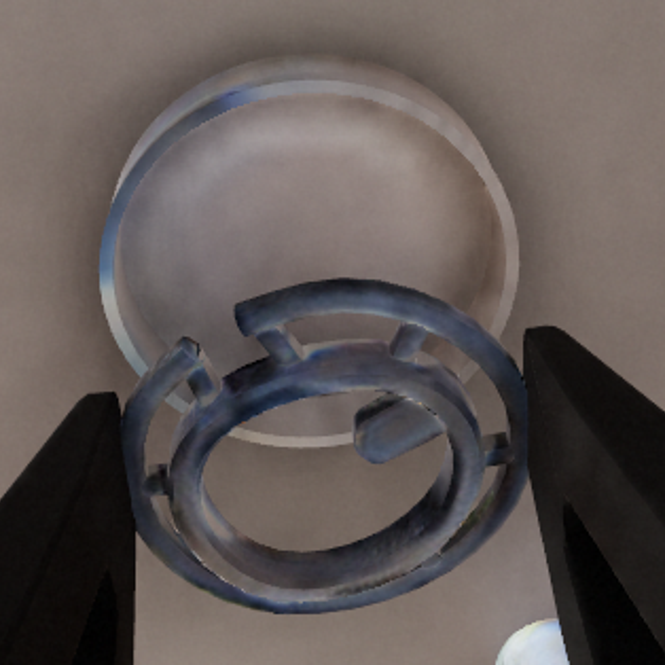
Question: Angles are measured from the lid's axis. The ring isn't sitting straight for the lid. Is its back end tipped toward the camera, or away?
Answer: Away

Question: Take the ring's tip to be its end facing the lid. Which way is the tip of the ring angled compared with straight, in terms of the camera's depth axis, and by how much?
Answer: Toward the camera, 6.5°

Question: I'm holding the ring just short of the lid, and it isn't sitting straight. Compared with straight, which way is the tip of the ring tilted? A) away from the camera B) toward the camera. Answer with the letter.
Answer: B

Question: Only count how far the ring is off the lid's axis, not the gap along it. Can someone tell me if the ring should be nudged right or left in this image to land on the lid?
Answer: It should be nudged right.

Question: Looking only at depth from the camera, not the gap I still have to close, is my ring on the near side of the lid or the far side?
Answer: It's on the far side.
